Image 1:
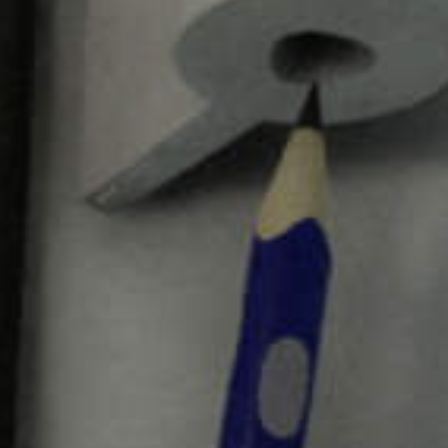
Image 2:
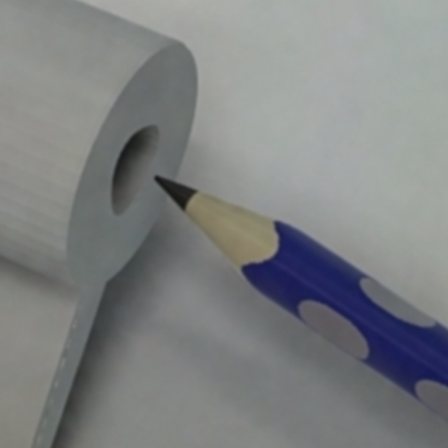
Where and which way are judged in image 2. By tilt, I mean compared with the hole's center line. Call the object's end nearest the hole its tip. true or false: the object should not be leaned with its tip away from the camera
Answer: true
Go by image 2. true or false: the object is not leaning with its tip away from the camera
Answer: false
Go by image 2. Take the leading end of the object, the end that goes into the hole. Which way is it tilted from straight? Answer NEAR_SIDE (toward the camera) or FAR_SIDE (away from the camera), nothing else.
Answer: FAR_SIDE
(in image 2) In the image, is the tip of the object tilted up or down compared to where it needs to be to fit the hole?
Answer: up
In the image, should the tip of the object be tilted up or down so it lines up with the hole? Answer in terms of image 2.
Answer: down
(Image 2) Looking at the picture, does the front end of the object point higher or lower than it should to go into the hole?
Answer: higher
